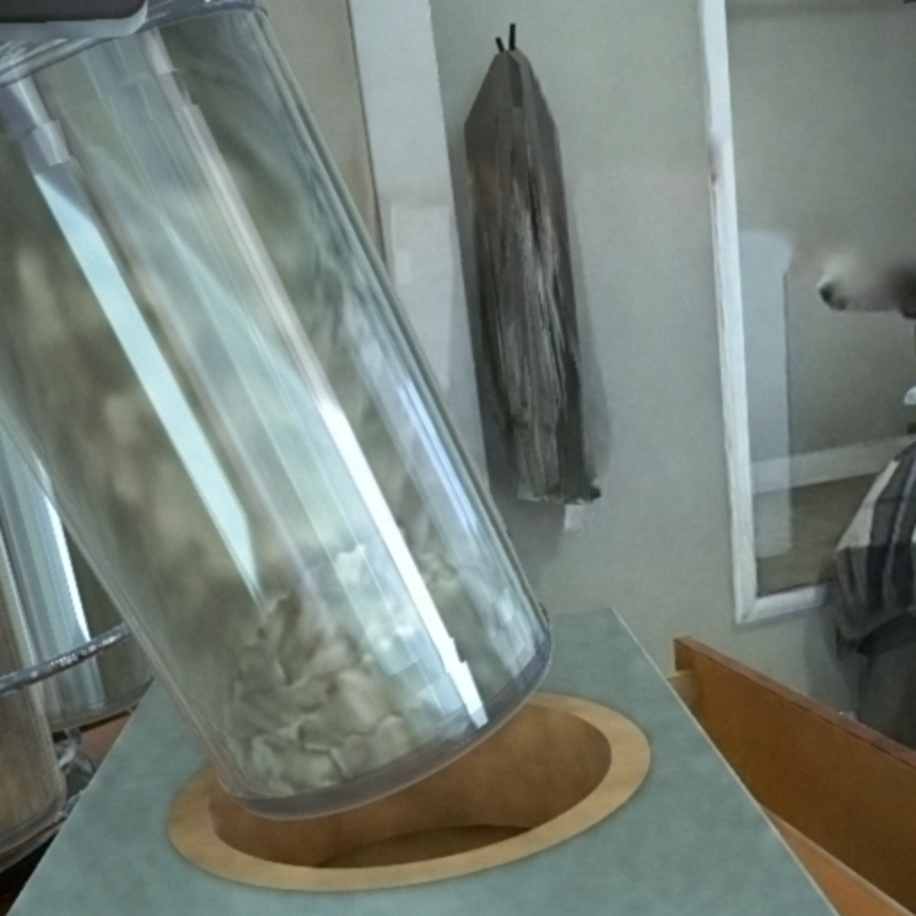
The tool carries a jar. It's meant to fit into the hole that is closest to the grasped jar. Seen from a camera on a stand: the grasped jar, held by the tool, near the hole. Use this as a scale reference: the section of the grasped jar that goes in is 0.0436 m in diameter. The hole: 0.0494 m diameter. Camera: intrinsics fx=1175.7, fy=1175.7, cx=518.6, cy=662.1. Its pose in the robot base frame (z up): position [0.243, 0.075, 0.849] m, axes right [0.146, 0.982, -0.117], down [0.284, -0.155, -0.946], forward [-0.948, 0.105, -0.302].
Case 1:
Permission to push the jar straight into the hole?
Not yet. Swing the jar's back end 18 degrees right and 2 degrees to the far side, pivoting on its leading end. Then slide it straight in.
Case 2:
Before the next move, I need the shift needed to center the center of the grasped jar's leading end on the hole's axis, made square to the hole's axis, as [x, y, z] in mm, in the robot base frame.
[-0.1, 0.6, 0.0]
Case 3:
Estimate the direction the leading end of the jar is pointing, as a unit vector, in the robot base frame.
[-0.04, 0.31, -0.95]
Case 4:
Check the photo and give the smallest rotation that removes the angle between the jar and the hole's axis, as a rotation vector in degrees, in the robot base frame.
[-18, -2, 0]
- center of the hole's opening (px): (411, 771)
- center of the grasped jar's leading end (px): (398, 718)
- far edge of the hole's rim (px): (401, 707)
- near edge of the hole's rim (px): (426, 860)
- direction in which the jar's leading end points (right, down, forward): [0.41, 0.84, 0.36]
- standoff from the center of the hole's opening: 7.1 mm
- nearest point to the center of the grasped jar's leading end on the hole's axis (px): (403, 717)
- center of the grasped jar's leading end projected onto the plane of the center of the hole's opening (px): (407, 772)
